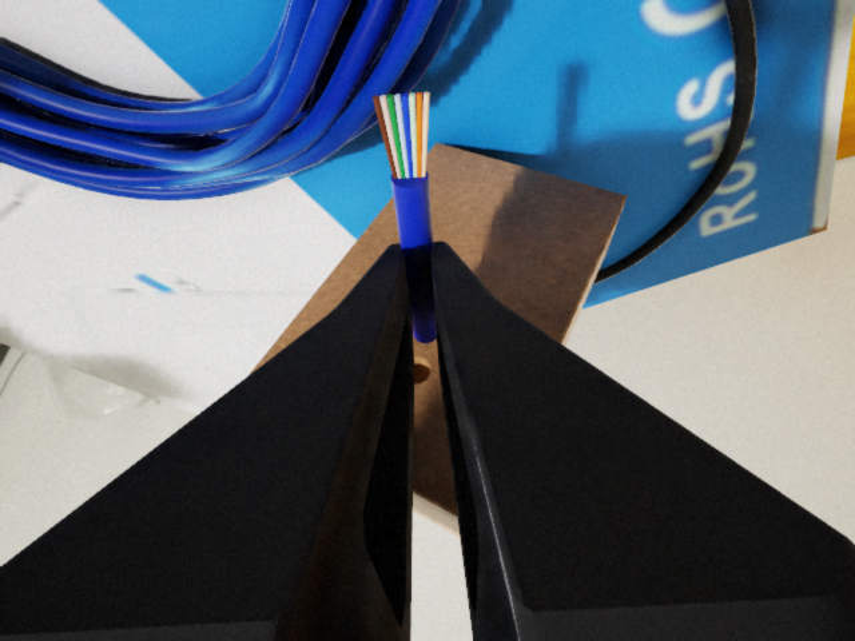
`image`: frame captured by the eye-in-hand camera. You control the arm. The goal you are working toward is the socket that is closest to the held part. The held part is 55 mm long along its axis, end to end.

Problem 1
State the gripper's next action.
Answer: Swing the held part's back end 4.2° toward the camera, pivoting on its leading end. Move the held part 0.4 cm left and 0.1 cm toward the camera. Then push it straight in.
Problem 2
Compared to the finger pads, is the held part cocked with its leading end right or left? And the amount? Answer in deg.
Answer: Right, 0.1°
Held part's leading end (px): (426, 332)
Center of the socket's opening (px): (415, 370)
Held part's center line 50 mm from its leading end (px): (404, 129)
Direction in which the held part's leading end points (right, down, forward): [0.06, 0.61, 0.79]
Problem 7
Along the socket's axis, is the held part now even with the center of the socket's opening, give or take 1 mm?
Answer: No
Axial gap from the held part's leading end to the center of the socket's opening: 1.4 cm
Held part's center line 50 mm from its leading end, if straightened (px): (400, 145)
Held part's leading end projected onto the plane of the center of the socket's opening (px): (430, 362)
